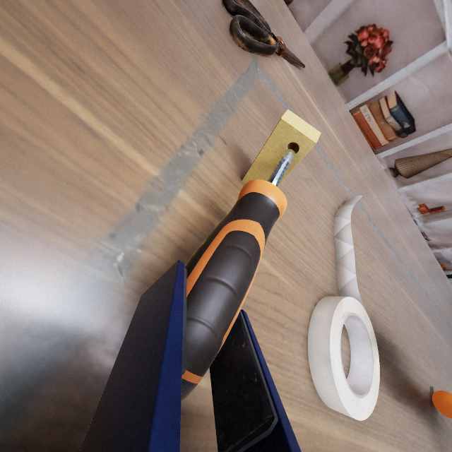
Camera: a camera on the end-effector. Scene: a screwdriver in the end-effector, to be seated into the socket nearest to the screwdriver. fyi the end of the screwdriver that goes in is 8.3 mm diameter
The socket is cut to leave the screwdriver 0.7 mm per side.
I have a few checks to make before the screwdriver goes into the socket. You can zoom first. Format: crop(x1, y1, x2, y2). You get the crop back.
crop(240, 110, 340, 210)
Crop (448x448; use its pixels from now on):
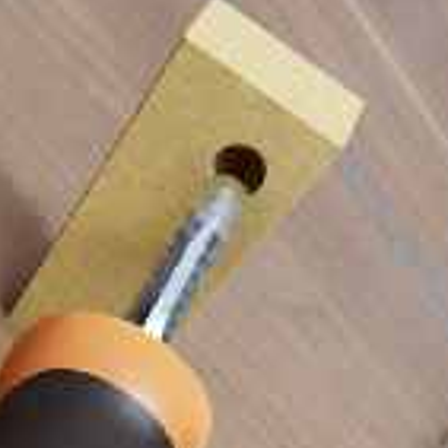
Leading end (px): [224, 195]
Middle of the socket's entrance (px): [237, 171]
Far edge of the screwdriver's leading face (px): [214, 212]
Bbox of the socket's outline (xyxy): [209, 144, 266, 197]
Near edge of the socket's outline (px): [251, 147]
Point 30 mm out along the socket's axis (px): [186, 260]
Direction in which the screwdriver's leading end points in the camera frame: [0.49, -0.75, 0.44]
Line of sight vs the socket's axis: 29 deg
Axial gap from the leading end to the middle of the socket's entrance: 5.2 mm
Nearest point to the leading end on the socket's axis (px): [229, 185]
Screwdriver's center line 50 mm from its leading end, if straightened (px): [127, 361]
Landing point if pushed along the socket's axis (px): [232, 181]
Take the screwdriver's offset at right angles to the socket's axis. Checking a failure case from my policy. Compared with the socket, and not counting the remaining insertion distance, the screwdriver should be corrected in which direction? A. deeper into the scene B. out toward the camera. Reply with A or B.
B
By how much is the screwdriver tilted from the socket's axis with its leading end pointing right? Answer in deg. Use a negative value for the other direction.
0
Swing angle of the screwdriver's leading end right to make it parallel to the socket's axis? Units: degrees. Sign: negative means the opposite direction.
0
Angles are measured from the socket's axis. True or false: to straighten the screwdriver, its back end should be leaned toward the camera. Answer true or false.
true
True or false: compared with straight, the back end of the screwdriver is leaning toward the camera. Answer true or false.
false
